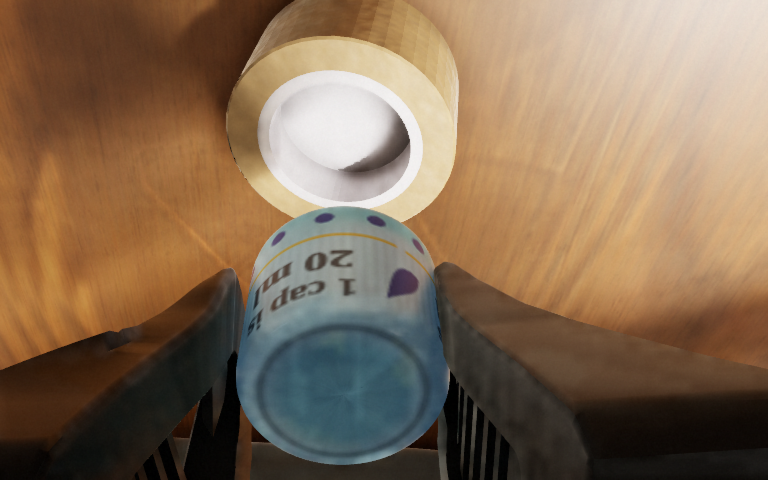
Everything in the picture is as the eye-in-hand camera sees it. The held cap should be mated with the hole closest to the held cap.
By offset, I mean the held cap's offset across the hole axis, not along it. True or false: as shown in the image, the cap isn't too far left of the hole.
True
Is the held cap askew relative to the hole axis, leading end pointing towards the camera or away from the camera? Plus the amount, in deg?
15.5° away
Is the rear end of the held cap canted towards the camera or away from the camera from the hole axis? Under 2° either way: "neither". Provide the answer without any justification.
Towards
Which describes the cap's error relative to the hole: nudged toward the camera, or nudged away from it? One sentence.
It's nudged toward the camera.
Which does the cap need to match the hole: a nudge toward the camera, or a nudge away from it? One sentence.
It needs a nudge away from the camera.
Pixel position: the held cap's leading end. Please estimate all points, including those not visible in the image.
[344, 285]
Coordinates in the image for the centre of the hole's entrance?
[339, 146]
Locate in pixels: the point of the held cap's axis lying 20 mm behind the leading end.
[344, 351]
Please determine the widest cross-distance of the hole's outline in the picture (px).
144
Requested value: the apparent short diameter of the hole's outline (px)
117
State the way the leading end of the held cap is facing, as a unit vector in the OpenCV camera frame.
[-0.05, -0.48, 0.88]
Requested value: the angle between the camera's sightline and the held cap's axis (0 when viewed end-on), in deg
32.3
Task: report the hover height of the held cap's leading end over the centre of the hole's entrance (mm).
49.9
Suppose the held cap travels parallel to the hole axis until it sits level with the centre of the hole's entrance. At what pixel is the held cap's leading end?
[375, 136]
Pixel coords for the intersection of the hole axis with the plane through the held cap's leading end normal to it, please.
[299, 294]
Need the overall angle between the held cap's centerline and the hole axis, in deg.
16.3
